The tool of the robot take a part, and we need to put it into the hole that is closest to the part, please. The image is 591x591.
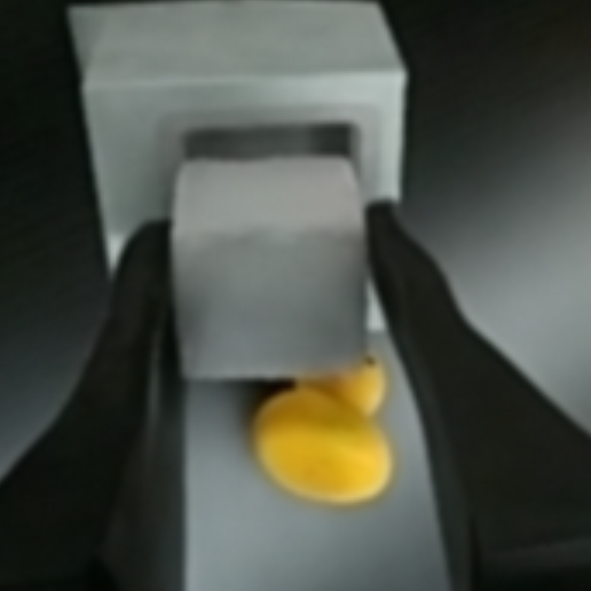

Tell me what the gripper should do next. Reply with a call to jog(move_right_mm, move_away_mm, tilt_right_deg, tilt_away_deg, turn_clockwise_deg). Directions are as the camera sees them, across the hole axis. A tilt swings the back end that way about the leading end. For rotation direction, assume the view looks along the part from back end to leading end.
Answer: jog(1.4, -3.2, 0, 7, -1)
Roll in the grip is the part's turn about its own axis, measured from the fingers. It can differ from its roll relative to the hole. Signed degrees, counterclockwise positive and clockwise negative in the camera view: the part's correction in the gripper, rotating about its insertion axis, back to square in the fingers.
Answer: 7°
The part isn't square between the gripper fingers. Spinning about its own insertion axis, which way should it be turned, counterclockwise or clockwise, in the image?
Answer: counterclockwise
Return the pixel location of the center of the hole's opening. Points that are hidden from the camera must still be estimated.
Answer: (270, 200)
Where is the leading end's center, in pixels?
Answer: (264, 228)
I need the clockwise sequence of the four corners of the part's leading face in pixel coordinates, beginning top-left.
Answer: (177, 156), (350, 152), (347, 295), (186, 299)
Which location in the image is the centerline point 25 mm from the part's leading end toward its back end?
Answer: (267, 300)
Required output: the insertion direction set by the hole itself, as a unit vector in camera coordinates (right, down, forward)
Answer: [-0.02, -0.47, 0.88]
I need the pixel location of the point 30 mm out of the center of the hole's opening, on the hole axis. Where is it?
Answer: (276, 300)
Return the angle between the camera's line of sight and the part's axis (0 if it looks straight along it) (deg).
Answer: 30°
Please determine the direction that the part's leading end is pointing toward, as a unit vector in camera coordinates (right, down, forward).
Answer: [-0.01, -0.35, 0.94]
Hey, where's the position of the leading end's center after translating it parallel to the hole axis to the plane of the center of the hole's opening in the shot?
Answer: (264, 213)
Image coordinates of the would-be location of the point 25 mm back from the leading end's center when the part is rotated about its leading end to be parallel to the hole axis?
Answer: (269, 314)
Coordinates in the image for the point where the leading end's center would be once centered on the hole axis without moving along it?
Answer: (271, 214)
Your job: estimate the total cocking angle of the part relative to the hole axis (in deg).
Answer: 7°
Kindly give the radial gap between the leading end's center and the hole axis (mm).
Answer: 4 mm
